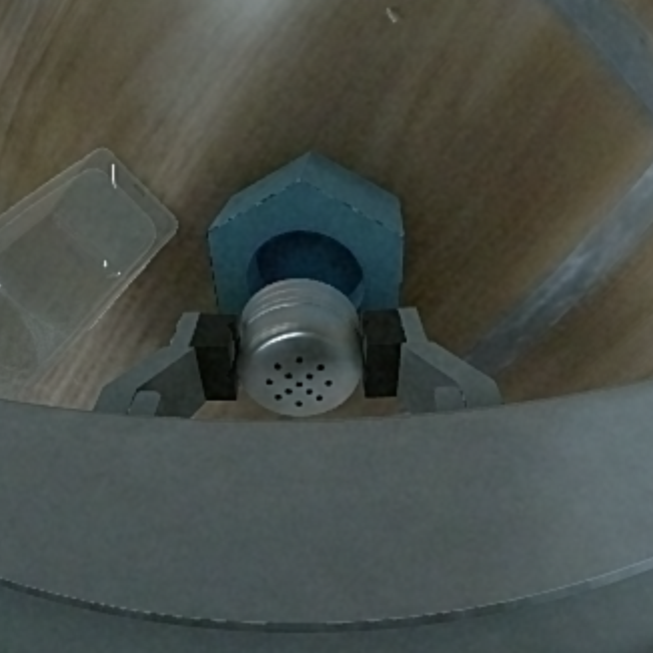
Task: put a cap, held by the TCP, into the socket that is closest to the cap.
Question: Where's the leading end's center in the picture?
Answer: [299, 329]
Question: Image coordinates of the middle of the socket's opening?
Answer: [304, 284]
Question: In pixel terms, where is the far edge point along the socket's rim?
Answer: [294, 330]
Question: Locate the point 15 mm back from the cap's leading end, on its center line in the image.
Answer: [299, 364]
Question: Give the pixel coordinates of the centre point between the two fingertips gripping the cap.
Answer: [300, 329]
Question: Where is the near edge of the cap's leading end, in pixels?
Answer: [311, 279]
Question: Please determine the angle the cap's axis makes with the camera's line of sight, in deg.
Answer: 35.8
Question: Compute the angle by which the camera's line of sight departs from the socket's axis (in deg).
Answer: 31.9
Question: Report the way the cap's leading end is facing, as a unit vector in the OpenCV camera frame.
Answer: [-0.04, -0.36, 0.93]
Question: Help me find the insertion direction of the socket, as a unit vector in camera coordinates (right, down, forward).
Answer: [0.08, -0.37, 0.93]
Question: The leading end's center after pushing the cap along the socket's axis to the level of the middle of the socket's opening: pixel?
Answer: [304, 309]
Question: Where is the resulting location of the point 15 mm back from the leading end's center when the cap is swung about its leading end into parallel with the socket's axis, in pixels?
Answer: [292, 364]
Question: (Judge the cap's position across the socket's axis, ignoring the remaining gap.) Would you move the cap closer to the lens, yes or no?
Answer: Yes
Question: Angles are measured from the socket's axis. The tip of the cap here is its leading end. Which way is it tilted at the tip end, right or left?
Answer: left
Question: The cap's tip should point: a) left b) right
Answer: b
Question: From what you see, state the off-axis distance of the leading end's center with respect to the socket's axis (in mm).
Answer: 8.6
